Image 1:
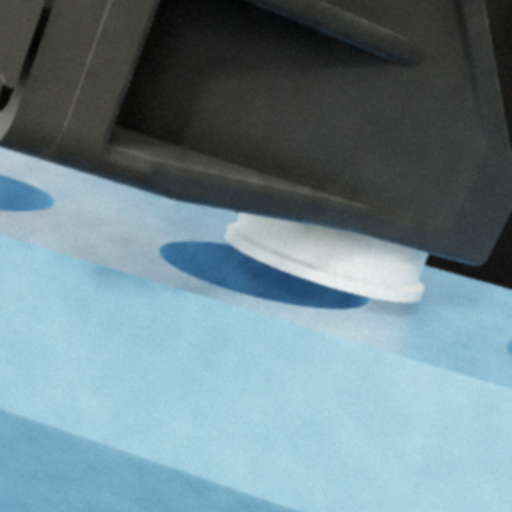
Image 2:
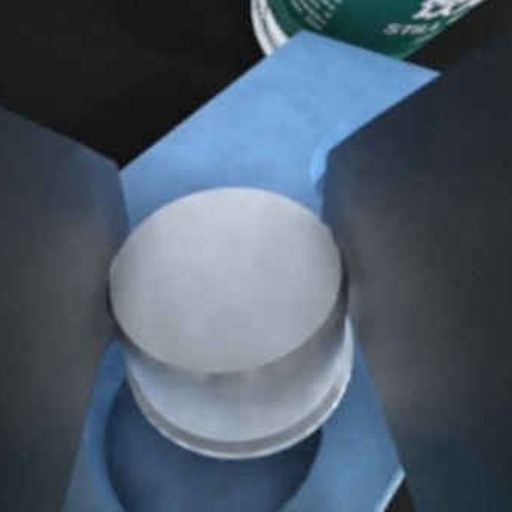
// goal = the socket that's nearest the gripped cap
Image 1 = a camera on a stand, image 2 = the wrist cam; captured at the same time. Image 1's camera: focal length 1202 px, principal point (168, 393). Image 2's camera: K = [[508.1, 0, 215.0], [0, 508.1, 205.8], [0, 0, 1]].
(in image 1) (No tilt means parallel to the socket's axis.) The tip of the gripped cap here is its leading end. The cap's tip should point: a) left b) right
b

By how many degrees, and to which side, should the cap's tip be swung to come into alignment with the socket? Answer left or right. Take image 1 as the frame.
4 degrees, right

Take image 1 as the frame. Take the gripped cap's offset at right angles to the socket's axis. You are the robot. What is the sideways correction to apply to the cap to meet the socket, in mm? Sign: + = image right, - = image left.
-8.6 mm

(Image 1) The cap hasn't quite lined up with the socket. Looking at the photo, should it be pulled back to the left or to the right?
It should be pulled back to the left.

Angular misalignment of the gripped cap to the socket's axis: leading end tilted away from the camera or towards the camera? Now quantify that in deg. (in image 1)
Towards, 2°

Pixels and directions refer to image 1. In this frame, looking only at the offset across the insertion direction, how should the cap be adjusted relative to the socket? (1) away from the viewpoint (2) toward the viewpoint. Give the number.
1

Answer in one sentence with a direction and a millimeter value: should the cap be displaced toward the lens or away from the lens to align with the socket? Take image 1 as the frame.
It should be displaced 1.4 mm away from the lens.
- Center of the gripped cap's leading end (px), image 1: (322, 265)
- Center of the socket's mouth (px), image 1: (264, 273)
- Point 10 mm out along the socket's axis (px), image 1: (279, 212)
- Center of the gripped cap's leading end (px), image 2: (237, 341)
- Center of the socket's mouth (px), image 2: (201, 399)
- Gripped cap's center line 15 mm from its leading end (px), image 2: (225, 277)
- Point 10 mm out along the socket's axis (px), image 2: (189, 369)
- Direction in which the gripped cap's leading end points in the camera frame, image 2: [0.13, 0.71, 0.69]
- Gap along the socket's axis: 3.7 mm
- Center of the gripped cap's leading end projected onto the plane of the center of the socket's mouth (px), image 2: (239, 352)
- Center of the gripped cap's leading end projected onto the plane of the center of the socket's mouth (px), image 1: (316, 288)
